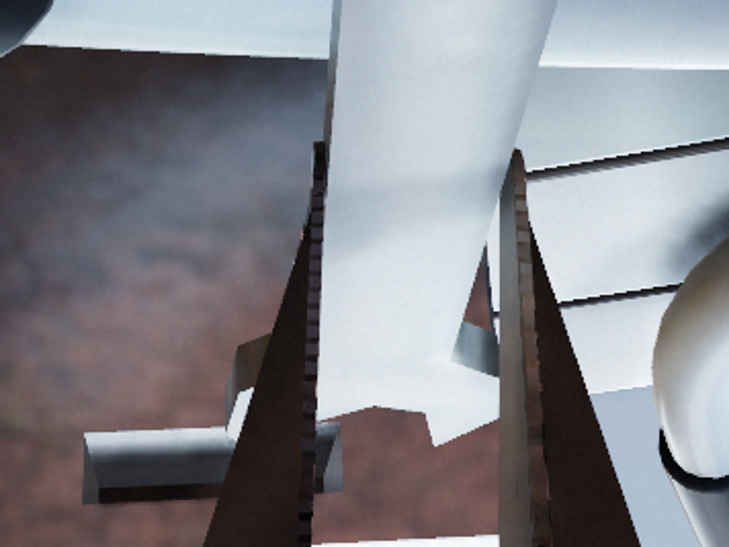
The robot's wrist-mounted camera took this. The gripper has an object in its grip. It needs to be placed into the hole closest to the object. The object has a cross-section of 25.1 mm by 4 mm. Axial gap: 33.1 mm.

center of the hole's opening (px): [213, 462]
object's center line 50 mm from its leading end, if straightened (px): [424, 250]
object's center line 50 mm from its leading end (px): [408, 211]
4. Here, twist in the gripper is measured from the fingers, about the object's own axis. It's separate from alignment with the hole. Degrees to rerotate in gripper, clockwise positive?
+5°
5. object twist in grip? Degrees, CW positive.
-5°
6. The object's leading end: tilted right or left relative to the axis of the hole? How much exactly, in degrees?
right, 1°
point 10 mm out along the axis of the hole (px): [214, 441]
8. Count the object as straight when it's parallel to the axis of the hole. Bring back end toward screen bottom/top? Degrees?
Toward screen bottom, 3°
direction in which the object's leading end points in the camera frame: [-0.08, 0.54, 0.83]
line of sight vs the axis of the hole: 12°
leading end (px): [361, 430]
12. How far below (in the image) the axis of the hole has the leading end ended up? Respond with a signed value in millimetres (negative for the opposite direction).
4
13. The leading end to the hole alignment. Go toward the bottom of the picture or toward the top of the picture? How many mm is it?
up, 4 mm
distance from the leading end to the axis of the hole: 14 mm
